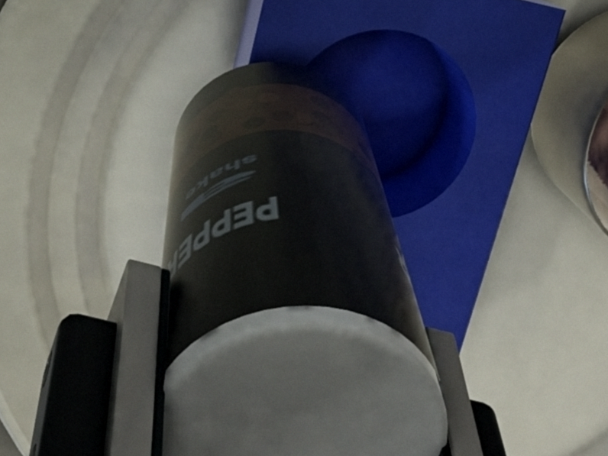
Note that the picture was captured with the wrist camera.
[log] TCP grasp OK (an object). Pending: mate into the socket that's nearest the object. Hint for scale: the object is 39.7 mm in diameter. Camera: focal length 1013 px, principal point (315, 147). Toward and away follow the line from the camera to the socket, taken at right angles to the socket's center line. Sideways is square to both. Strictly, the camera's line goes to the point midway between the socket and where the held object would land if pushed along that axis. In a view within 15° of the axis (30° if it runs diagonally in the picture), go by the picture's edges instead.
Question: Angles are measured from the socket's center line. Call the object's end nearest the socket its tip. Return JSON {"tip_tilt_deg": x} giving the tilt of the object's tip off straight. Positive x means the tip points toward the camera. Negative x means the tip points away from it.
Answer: {"tip_tilt_deg": 7}

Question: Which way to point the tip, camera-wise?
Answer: Away from the camera.

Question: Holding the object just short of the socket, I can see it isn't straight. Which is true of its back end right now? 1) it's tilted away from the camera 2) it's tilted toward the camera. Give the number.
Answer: 1

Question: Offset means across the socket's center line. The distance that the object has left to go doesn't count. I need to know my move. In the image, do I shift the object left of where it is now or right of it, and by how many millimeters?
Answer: Right of it, 22.5 mm

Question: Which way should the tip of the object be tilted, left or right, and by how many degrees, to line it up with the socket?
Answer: Left, 7 degrees

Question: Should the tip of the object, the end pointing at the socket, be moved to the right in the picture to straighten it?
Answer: No

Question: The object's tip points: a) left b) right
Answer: b
